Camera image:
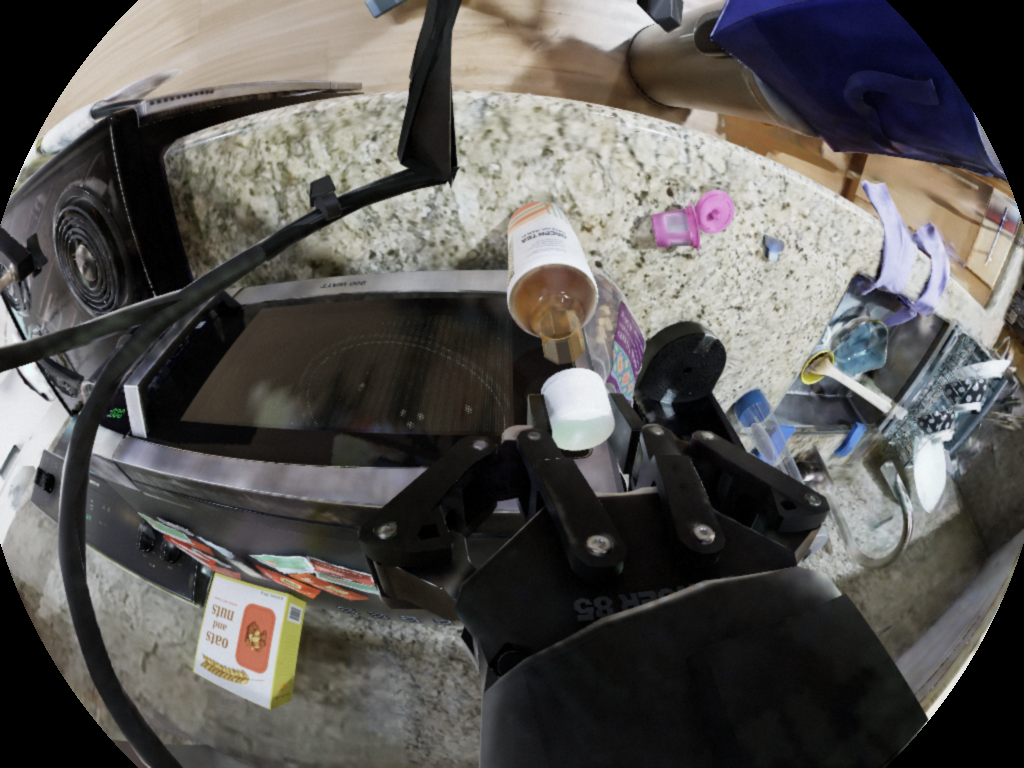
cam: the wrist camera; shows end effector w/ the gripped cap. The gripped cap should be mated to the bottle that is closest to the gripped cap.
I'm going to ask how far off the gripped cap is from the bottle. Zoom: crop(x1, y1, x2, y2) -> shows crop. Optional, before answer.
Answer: crop(460, 250, 680, 470)
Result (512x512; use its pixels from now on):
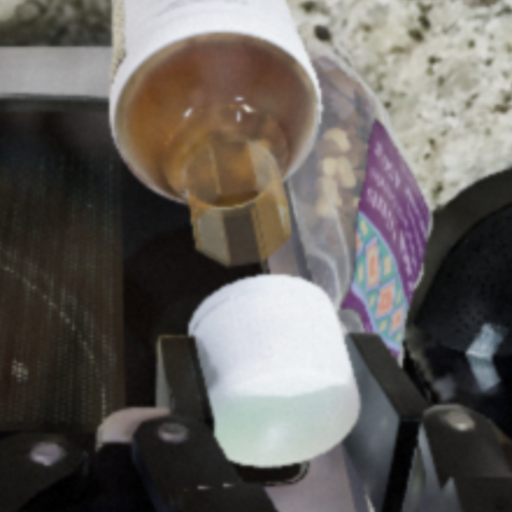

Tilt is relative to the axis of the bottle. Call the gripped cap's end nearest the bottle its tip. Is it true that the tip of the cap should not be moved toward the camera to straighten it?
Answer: Yes

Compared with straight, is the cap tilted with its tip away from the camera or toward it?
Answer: It's tilted with its tip toward the camera.

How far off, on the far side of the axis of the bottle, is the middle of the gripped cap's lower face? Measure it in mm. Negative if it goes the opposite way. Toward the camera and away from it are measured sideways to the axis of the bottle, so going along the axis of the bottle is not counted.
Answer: -8.4

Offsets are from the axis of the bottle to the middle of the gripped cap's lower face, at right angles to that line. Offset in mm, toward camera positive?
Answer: 8.4 mm

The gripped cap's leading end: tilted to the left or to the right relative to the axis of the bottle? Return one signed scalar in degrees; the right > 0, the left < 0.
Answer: 1

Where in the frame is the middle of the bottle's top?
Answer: (242, 227)

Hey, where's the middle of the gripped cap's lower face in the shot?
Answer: (261, 328)

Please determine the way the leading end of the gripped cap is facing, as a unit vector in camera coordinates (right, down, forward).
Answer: [-0.01, -0.73, 0.69]

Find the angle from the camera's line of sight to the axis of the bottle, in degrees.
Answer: 38 deg

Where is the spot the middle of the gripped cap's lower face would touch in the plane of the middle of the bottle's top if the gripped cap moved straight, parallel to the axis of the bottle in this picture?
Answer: (236, 201)

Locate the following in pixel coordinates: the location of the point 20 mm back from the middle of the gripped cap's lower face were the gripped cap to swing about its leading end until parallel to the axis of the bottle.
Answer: (275, 402)
